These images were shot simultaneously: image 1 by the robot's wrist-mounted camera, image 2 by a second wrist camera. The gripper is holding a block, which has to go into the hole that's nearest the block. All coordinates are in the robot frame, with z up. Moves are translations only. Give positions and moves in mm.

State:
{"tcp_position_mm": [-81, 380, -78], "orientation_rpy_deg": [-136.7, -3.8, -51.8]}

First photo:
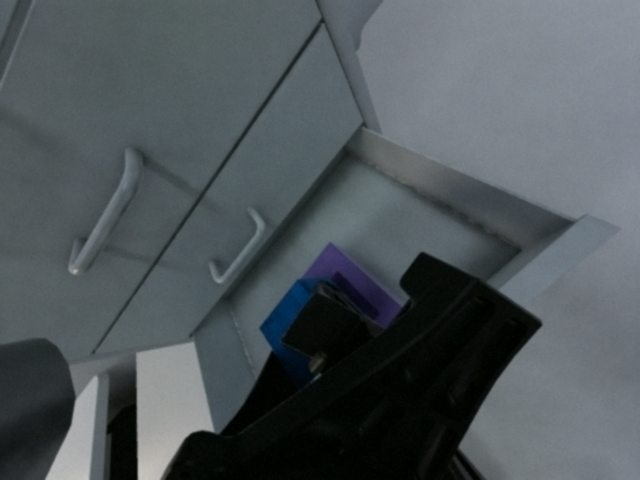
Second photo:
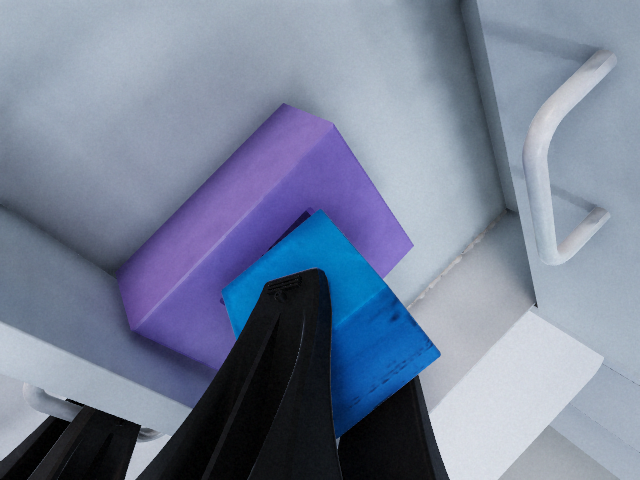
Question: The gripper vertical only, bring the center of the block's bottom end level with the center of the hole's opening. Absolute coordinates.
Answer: [-81, 380, -85]
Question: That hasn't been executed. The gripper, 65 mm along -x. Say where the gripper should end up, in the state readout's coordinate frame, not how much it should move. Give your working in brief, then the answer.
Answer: Now at [-81, 380, -78]
Move by [-65, 0, 0]
x: -81 - 65 = -146
y: 380 + 0 = 380
z: -78 + 0 = -78
Answer: [-146, 380, -78]
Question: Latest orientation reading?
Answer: [-136.7, -3.8, -51.8]
